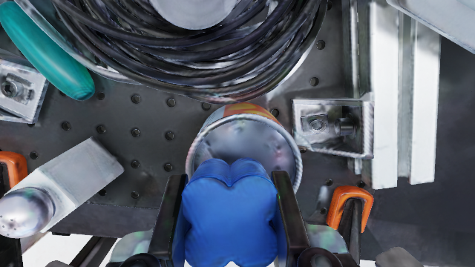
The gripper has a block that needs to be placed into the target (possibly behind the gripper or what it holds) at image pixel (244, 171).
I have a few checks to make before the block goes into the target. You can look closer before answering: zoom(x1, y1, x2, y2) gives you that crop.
zoom(120, 57, 330, 267)
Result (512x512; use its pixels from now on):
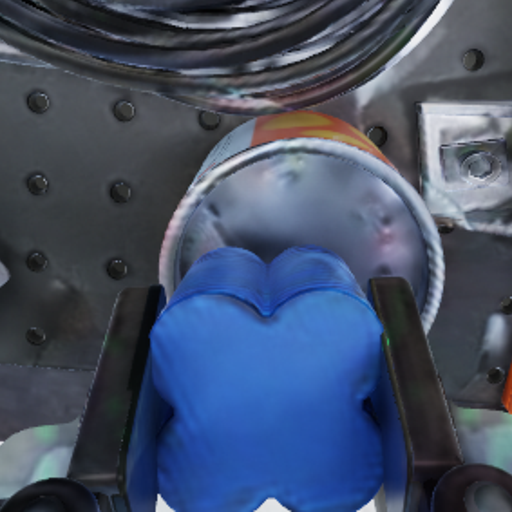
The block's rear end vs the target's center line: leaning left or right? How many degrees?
right, 1°
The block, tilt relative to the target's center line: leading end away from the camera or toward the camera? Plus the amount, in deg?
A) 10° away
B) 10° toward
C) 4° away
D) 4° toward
A
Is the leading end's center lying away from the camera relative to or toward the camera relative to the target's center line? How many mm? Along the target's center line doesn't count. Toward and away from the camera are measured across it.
away, 8 mm
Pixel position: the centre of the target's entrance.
(301, 279)
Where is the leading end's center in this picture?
(269, 329)
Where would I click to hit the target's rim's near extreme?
(296, 154)
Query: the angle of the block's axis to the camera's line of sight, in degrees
17°
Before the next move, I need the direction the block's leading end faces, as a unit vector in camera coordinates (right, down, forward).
[-0.02, -0.07, 1.00]
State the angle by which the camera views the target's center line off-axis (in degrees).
23°
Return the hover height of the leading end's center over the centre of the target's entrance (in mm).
8 mm
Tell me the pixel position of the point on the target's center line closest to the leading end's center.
(303, 293)
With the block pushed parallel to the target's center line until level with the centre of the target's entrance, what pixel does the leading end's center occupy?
(269, 313)
